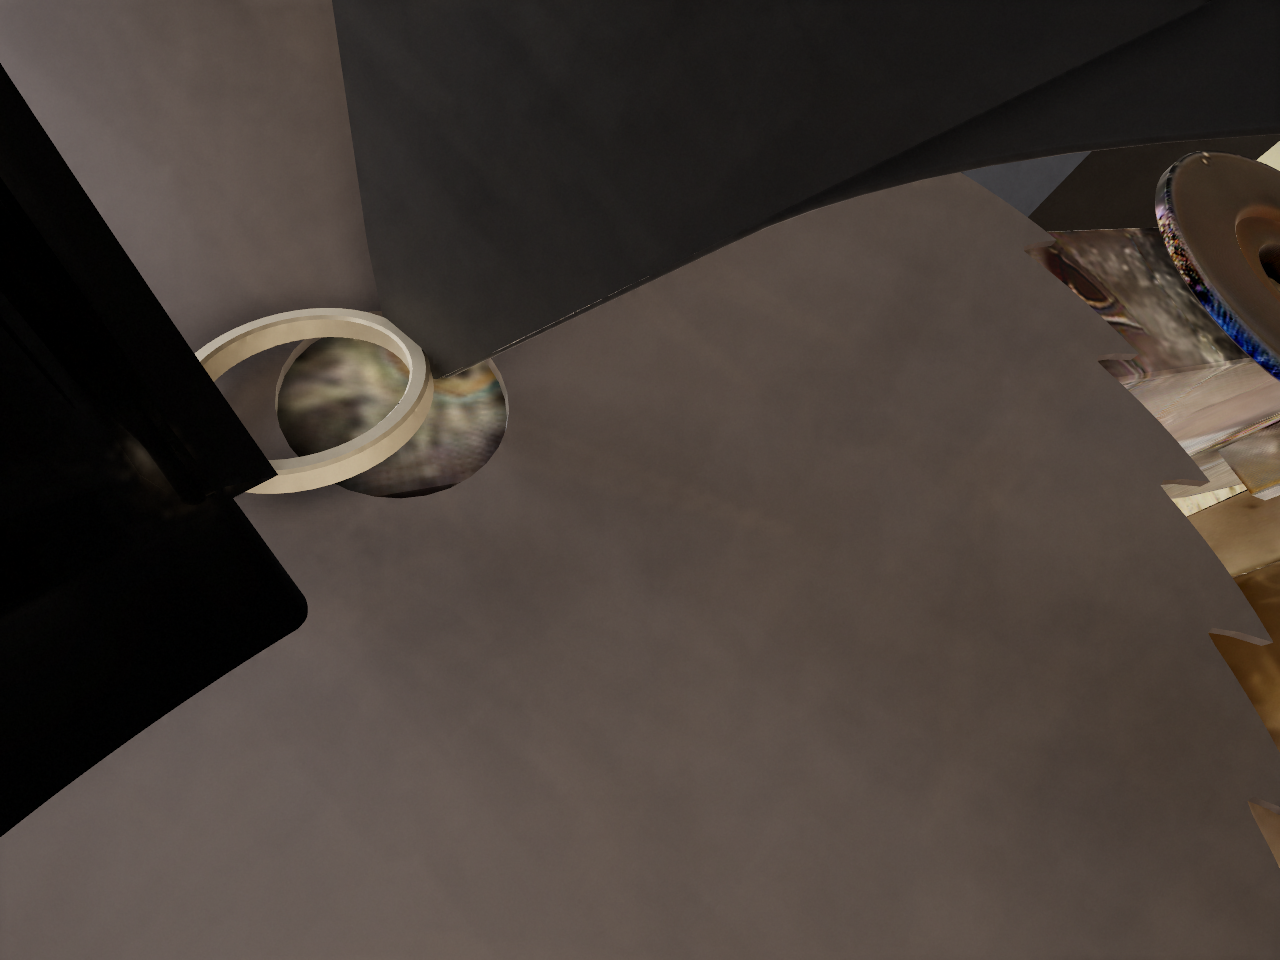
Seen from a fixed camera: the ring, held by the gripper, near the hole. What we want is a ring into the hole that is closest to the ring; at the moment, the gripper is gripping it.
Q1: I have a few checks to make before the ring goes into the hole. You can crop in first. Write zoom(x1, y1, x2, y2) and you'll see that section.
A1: zoom(0, 0, 660, 660)
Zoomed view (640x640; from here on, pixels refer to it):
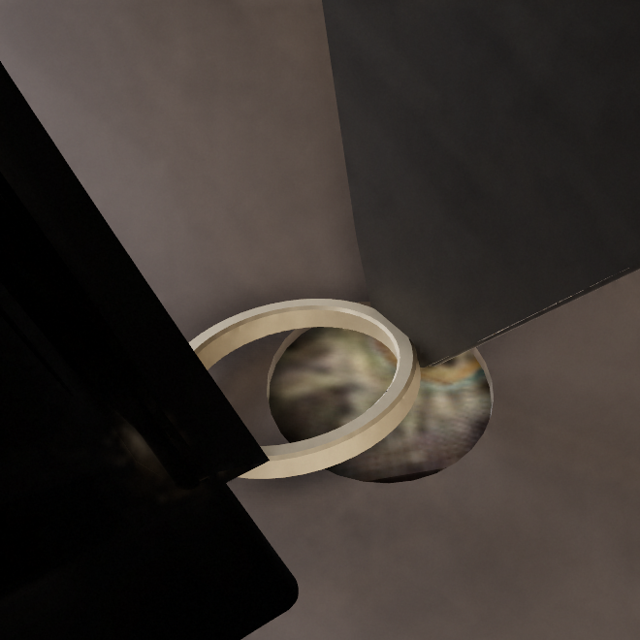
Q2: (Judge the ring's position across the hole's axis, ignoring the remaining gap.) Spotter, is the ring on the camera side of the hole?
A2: Yes
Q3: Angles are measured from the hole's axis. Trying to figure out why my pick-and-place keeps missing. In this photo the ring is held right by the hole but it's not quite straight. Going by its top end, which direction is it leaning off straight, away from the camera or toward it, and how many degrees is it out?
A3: Away from the camera, 17°
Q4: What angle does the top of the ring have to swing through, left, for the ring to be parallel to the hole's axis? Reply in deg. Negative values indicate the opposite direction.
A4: -11
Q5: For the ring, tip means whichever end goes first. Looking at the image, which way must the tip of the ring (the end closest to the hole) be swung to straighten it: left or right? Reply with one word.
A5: left
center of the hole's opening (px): (385, 386)
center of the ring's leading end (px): (298, 389)
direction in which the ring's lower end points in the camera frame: [-0.03, 0.67, 0.74]
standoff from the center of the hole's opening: 6.6 mm
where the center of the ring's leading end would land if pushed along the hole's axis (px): (302, 416)
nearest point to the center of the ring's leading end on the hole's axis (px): (386, 359)
